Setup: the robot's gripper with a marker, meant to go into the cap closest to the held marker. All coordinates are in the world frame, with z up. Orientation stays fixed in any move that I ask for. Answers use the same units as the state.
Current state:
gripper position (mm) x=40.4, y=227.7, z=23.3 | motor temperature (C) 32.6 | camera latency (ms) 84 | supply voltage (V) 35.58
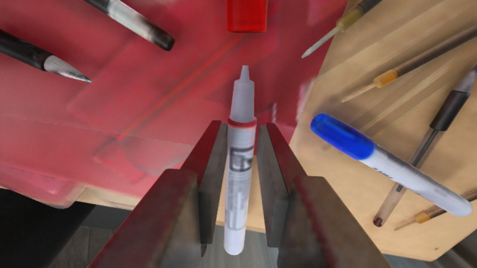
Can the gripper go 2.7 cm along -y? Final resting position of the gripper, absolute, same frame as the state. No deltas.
x=40.4, y=200.7, z=23.3
